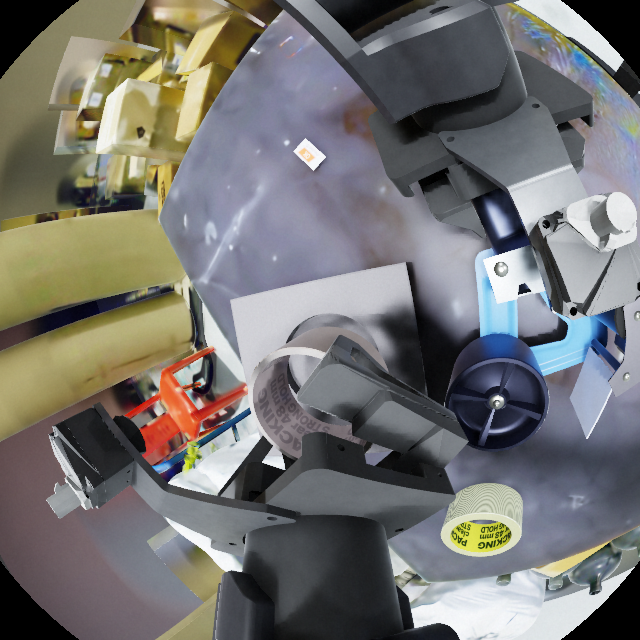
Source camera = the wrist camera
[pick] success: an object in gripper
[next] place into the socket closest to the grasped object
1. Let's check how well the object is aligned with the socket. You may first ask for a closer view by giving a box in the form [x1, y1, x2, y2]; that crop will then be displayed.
[210, 270, 410, 470]
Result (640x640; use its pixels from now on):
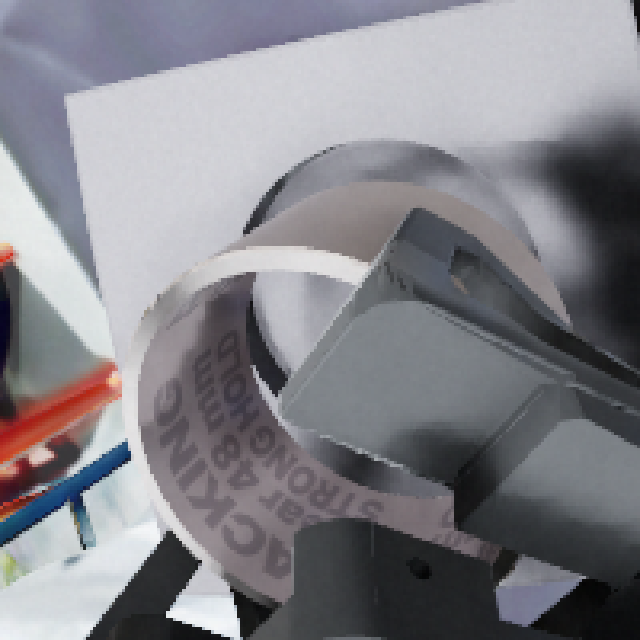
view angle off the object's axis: 31.5 degrees
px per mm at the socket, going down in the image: 3.7

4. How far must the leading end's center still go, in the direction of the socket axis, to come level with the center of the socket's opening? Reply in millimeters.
Unclear from this far: roughly 14 to 39 mm. A closer look would settle it.
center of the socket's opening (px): [383, 300]
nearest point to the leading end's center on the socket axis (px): [355, 329]

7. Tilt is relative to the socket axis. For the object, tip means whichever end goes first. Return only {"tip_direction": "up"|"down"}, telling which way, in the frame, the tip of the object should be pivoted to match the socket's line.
{"tip_direction": "down"}

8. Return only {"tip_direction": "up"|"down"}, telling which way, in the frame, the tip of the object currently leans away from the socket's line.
{"tip_direction": "up"}
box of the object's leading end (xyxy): [232, 181, 576, 511]
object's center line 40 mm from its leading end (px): [327, 443]
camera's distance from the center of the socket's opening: 23.4 cm

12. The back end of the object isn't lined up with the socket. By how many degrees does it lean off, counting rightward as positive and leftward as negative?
-7.4°

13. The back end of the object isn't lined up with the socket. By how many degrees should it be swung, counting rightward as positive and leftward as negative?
+7.4°

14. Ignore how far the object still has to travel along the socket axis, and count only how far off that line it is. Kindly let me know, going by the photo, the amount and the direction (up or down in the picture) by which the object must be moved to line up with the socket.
Up, 6.4 mm

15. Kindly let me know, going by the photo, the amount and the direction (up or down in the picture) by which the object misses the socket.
Down, 6.4 mm
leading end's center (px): [394, 358]
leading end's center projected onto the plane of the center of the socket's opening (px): [417, 325]
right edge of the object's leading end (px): [577, 378]
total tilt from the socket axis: 11.5 degrees
